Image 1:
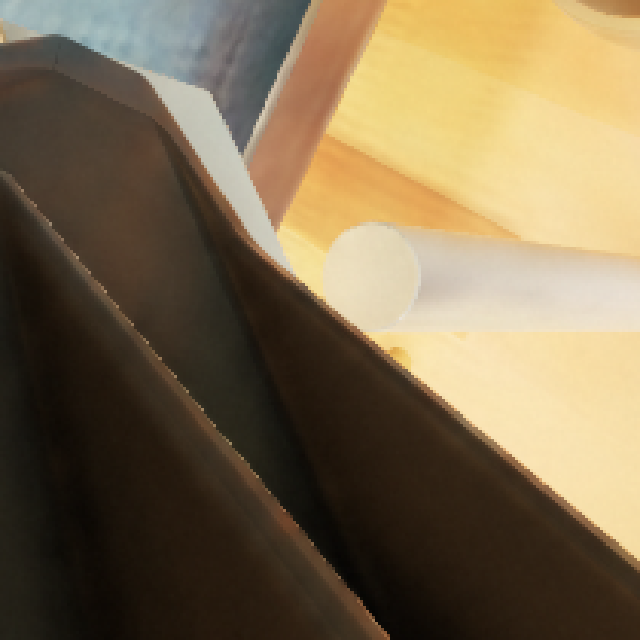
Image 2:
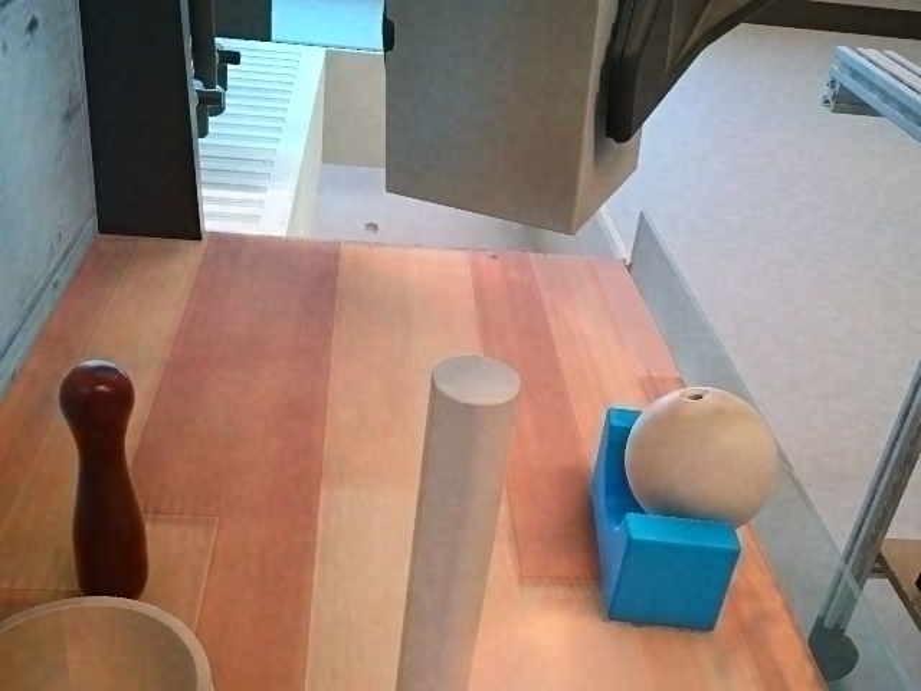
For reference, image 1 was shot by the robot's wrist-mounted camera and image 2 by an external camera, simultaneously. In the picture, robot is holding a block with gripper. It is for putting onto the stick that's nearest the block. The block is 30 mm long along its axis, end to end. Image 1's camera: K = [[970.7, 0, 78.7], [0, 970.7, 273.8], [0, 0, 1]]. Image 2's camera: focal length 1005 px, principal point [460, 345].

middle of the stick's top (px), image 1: [367, 276]
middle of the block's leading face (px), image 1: [167, 263]
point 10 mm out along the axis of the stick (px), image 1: [324, 273]
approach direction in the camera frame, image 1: [0.75, 0.04, 0.66]
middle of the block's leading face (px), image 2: [515, 181]
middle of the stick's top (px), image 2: [476, 377]
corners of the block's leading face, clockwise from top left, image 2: [382, 193], [467, 135], [637, 170], [575, 238]
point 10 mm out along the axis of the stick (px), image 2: [483, 325]
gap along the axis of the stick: 35.8 mm
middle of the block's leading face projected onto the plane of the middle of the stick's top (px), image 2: [485, 386]
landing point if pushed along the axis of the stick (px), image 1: [348, 275]
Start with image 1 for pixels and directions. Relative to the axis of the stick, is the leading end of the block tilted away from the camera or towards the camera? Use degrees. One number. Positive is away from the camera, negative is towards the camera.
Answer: +1
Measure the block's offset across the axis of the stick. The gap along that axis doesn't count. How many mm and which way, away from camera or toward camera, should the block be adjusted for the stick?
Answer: 3.0 mm toward the camera.
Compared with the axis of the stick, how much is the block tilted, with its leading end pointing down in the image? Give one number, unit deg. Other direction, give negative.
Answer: +3
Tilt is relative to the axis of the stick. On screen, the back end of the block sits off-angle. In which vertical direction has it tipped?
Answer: Up
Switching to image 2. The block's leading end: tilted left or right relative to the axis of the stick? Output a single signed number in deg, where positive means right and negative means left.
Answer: +4
